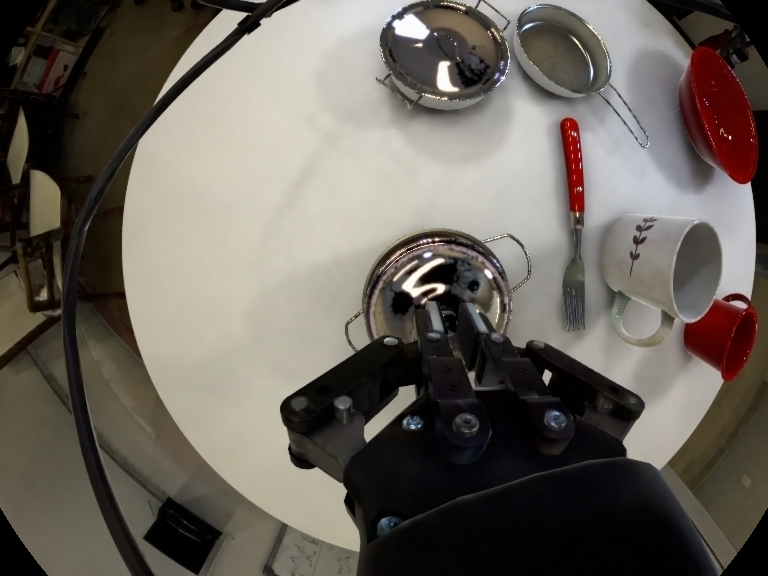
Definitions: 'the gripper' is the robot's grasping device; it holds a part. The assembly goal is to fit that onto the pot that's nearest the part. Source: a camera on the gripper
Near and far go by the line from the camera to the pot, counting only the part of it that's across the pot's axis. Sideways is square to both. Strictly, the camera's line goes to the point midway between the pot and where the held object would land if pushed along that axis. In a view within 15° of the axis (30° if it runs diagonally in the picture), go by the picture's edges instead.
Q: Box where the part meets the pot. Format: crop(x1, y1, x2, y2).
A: crop(270, 170, 560, 460)
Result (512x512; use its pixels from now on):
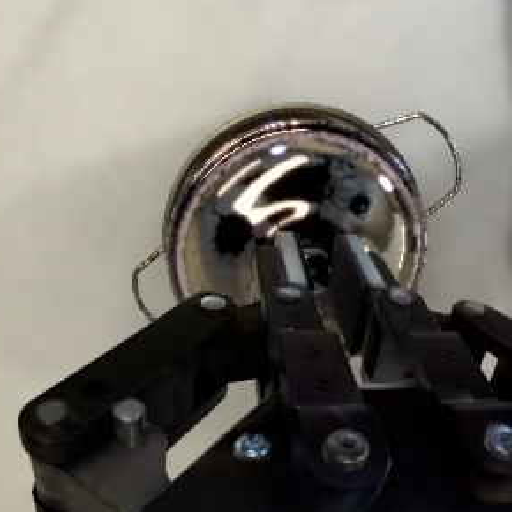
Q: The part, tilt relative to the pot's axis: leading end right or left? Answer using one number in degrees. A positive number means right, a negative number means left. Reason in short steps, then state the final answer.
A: Leading end at (301, 255)
10 mm back along its center line: (306, 265)
If it were straight, that would be at (305, 264)
The difference has a component of 0.9 px right
At about 2.98 px/mm, that's 0.9 / 2.98 = 0.3 mm
Its back end leans asin(0.3 / 10) = 2° that way, so its leading end points left
Answer: -2
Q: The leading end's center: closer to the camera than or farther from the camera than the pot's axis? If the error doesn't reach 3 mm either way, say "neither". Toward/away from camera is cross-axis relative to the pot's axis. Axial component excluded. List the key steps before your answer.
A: Leading end at (301, 255), pot at (296, 238)
Gap along the axis ≈ 4.4 mm
Pushed straight on, it lands at (300, 251)
Its miss has a component of 13.5 px farther from the camera
Scale that way ≈ 2.64 px/mm
Offset = 13.5 / 2.64 = 5.1 mm
Answer: farther
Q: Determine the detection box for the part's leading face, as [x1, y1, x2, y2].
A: [166, 119, 427, 371]
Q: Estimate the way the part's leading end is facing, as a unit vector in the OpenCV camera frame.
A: [0.02, -0.24, 0.97]
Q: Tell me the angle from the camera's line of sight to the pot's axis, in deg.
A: 18
